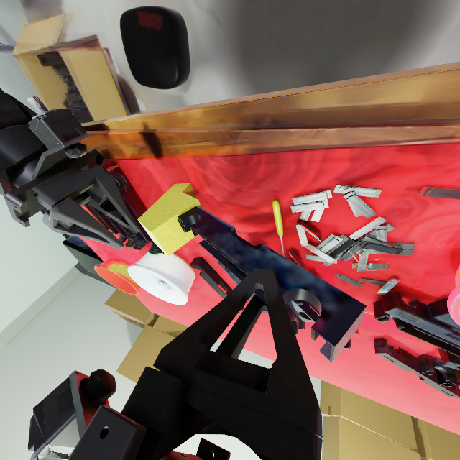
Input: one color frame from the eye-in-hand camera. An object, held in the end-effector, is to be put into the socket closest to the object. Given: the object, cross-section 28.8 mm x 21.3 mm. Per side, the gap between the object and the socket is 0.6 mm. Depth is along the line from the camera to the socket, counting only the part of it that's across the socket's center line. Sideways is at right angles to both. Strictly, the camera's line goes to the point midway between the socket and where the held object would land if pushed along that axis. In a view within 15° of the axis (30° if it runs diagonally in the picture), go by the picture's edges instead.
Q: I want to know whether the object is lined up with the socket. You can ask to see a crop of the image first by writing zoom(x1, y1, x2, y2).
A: zoom(150, 170, 250, 270)
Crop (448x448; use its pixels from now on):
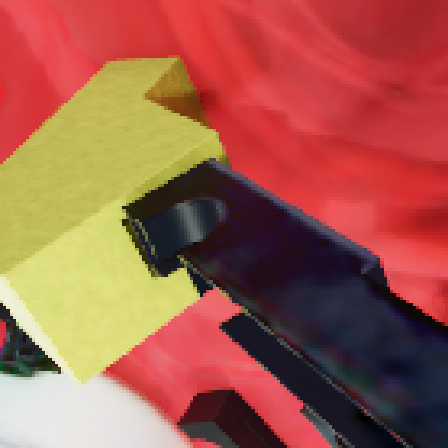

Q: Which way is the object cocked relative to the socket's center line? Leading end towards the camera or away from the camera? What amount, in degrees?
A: Away, 4 deg

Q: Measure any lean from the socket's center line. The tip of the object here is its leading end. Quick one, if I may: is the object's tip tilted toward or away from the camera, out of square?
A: Away

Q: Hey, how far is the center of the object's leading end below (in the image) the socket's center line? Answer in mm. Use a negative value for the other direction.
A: -2.3

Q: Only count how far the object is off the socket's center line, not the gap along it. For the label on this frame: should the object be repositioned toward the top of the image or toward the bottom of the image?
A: Bottom

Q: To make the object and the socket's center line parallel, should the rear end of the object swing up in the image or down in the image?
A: Up

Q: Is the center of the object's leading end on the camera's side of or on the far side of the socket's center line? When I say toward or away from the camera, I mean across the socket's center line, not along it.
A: Camera's side

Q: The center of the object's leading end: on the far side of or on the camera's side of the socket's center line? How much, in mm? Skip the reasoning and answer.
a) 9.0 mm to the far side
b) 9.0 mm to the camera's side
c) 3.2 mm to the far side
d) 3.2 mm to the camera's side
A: d

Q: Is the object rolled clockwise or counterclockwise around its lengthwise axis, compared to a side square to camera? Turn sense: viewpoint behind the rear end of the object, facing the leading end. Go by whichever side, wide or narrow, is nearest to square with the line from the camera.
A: Clockwise

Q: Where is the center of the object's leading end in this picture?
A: [182, 212]

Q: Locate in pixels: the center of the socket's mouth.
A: [180, 221]

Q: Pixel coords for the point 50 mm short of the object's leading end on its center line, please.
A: [273, 280]

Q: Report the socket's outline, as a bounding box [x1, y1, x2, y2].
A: [120, 161, 234, 280]

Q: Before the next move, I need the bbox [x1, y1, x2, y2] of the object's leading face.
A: [121, 156, 236, 268]

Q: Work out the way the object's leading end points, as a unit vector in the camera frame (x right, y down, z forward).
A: [-0.58, -0.37, 0.72]

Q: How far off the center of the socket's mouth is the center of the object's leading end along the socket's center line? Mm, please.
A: 2.7 mm

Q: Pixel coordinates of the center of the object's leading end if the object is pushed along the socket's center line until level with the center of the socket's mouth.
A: [177, 209]

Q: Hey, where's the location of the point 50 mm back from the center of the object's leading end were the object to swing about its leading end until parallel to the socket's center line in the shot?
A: [287, 277]

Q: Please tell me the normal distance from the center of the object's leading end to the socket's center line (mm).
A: 3.9 mm
